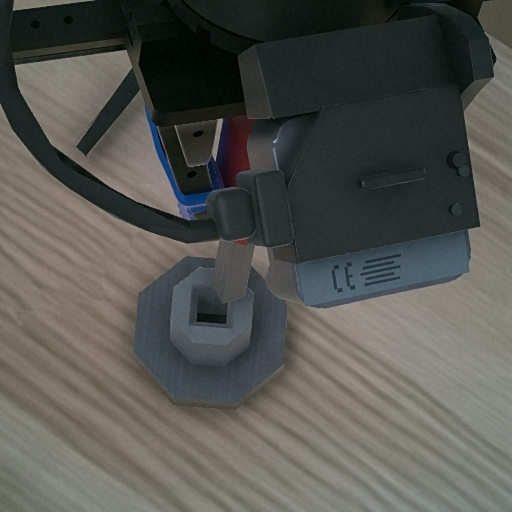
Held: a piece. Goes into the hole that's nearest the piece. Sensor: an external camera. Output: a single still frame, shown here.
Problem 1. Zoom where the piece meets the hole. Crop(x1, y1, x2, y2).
crop(160, 210, 280, 330)
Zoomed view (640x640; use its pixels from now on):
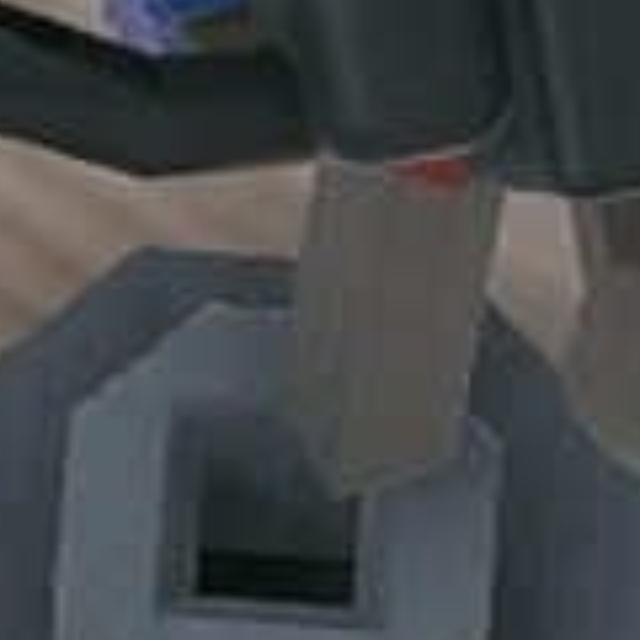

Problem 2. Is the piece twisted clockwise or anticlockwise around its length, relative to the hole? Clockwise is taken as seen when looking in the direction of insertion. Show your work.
Across its leading end, its midline runs from [300, 466] to [416, 430]
Matched to the hole, that would run from [294, 440] to [423, 455]
So it's rolled about 29° anticlockwise
Final answer: anticlockwise

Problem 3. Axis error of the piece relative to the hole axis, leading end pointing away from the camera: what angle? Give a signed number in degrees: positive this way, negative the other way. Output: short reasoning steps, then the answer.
If it were straight, the piece would be seen about 20° from end-on
It's seen about 39° from end-on
Its rear end leans 39 - 20 = 19° further from the camera, so its leading end points nearer to the camera
Final answer: -19

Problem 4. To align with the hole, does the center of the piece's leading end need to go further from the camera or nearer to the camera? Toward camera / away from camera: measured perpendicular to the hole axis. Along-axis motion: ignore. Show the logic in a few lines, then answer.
Leading end at [358, 448], hole at [279, 512]
Gap along the axis ≈ 5.0 mm
Pushed straight in, it lands at [355, 478]
Its miss has a component of 39.2 px further from the camera
Scale that way ≈ 16.98 px/mm
Offset = 39.2 / 16.98 = 2.3 mm
Final answer: nearer

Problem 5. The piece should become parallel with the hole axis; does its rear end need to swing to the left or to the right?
left

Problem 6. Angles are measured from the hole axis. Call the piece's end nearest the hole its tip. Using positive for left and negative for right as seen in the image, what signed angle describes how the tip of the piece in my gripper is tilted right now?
4°

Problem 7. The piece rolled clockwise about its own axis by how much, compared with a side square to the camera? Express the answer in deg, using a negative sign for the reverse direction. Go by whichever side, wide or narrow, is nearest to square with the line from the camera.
-35
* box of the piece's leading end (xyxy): [272, 382, 445, 514]
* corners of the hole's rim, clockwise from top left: [179, 401], [395, 419], [379, 623], [162, 606]
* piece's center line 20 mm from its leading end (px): [404, 218]
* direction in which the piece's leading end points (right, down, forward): [-0.13, 0.63, 0.77]
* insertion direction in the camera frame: [-0.04, 0.36, 0.93]
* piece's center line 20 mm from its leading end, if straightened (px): [370, 319]
